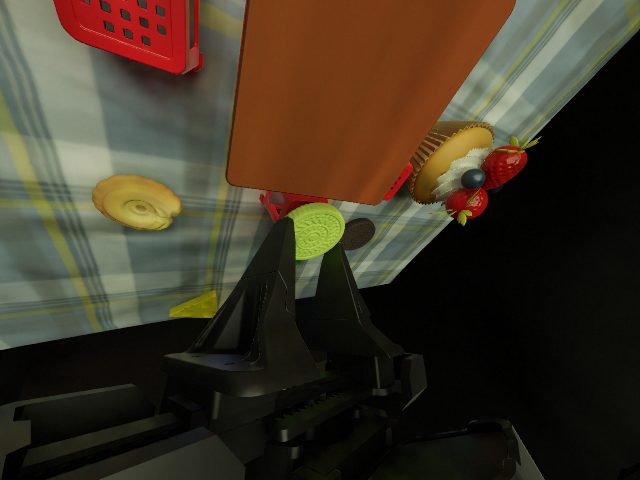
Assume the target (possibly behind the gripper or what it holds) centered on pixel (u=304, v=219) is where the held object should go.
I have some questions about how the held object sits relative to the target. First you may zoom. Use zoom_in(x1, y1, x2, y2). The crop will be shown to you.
zoom_in(250, 160, 350, 260)
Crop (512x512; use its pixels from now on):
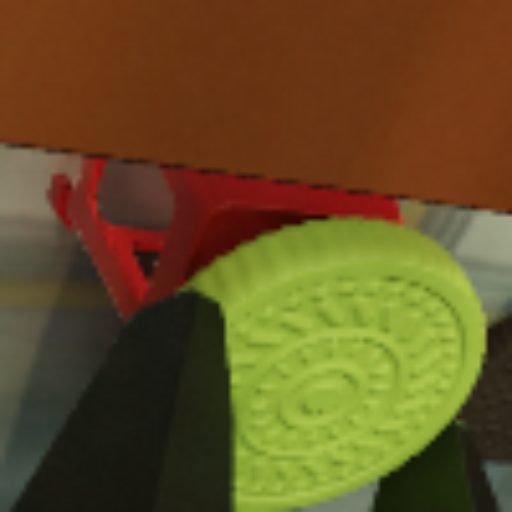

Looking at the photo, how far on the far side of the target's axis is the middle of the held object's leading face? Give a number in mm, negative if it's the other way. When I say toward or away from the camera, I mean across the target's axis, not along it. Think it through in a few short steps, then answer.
Leading end at [302, 356], target at [279, 302]
Gap along the axis ≈ 8.4 mm
Pushed straight on, it lands at [282, 311]
Its miss has a component of 9.7 px farther from the camera
Scale that way ≈ 5.39 px/mm
Offset = 9.7 / 5.39 = 1.8 mm
Answer: 1.8

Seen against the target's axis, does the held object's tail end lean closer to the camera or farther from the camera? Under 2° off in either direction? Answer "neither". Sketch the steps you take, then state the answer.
Leading end at [302, 356]
10 mm back along its center line: [329, 415]
If it were straight, that would be at [328, 415]
The difference has a component of 0.5 px farther from the camera
At about 5.09 px/mm, that's 0.5 / 5.09 = 0.1 mm
Its tail end leans asin(0.1 / 10) = 1° that way, so its leading end points closer to the camera
Answer: neither

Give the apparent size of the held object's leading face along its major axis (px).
359 px

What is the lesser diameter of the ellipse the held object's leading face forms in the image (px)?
233 px

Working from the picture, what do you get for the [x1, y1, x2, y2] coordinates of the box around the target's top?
[142, 197, 419, 385]

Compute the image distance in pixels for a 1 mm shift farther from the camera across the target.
5.4

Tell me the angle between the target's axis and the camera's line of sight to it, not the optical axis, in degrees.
46°

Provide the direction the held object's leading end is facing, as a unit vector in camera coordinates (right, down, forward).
[-0.35, -0.73, 0.59]

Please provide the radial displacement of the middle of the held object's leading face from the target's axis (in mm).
1.8 mm
